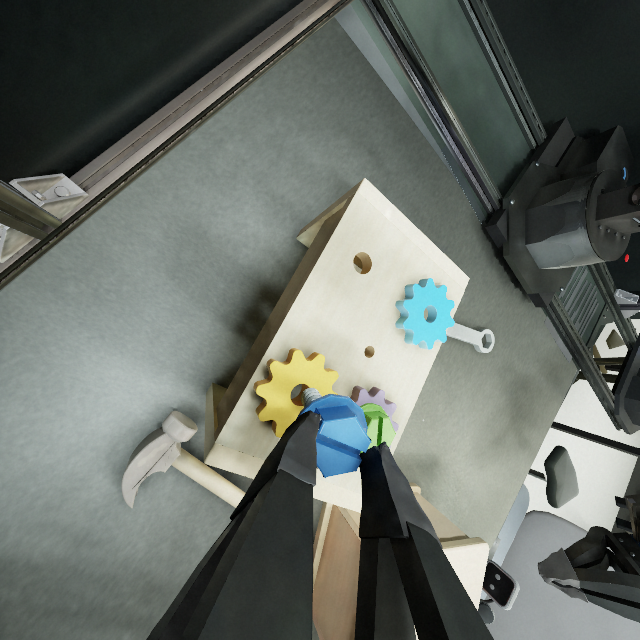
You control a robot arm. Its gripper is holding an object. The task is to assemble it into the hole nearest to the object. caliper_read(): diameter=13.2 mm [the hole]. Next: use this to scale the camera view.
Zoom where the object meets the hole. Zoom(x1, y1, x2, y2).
zoom(280, 350, 380, 450)
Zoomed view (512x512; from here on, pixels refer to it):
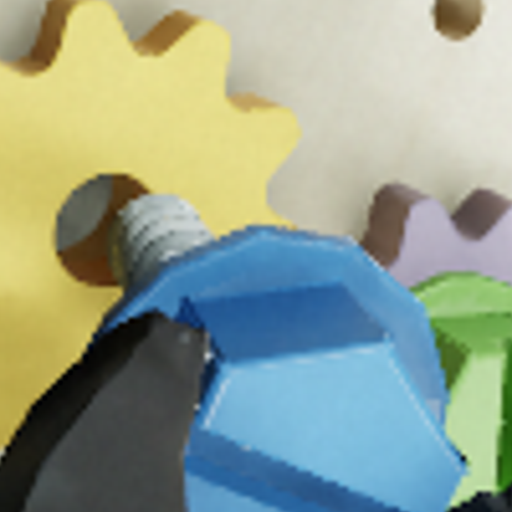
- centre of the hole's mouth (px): [108, 229]
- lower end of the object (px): [150, 238]
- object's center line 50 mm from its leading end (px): [281, 454]
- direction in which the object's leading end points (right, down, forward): [-0.26, -0.08, 0.96]
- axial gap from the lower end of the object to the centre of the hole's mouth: 1.6 mm
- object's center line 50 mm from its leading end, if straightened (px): [369, 414]
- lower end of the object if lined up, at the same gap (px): [112, 233]
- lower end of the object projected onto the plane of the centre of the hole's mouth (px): [145, 234]
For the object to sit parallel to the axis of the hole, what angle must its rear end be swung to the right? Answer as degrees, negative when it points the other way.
9
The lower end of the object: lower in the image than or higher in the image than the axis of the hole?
lower
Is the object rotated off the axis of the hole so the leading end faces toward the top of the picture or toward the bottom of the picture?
up
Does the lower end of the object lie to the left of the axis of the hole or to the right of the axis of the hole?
right
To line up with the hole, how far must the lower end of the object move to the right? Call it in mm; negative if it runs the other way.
-4.7
